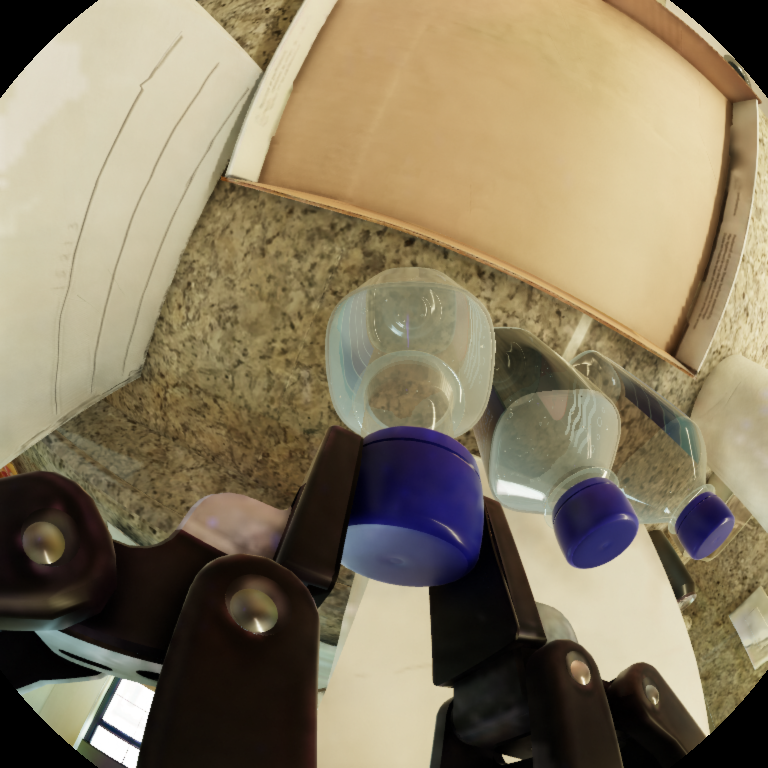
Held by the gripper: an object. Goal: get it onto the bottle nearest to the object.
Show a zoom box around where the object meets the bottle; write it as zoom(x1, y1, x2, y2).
zoom(290, 280, 600, 590)
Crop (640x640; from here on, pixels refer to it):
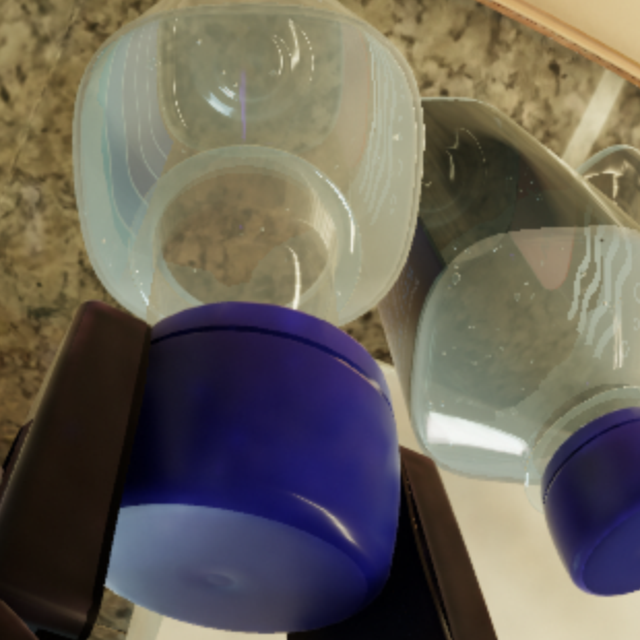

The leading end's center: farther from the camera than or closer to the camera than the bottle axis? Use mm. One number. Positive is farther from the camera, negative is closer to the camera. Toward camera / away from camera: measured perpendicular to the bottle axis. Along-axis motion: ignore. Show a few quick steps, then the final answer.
Leading end at (255, 396), bottle at (241, 329)
Gap along the axis ≈ 10.0 mm
Pushed straight on, it lands at (256, 344)
Its miss has a component of 15.4 px farther from the camera
Scale that way ≈ 7.08 px/mm
Offset = 15.4 / 7.08 = 2.2 mm
=> 2.2

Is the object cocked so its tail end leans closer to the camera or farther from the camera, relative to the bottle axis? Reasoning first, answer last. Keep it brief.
Leading end at (255, 396)
20 mm back along its center line: (222, 563)
If it were straight, that would be at (252, 541)
The difference has a component of 28.3 px farther from the camera
At about 7.05 px/mm, that's 28.3 / 7.05 = 4.0 mm
Its tail end leans asin(4.0 / 20) = 12° that way, so its leading end points closer to the camera
=> farther

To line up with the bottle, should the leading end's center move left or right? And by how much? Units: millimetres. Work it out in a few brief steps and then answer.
Leading end at (255, 396), bottle at (241, 329)
Gap along the axis ≈ 10.0 mm
Pushed straight on, it lands at (256, 344)
Its miss has a component of 15.4 px right
Scale that way ≈ 8.49 px/mm
Offset = 15.4 / 8.49 = 1.8 mm
=> 1.8 mm left

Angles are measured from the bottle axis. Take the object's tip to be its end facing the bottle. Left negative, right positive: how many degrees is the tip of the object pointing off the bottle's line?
7°

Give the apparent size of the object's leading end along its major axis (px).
268

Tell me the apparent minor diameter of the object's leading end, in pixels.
174

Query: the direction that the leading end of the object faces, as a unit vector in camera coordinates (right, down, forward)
[0.20, -0.56, 0.80]

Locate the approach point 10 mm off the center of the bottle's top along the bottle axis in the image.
(239, 380)

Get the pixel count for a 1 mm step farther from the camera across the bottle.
7.2
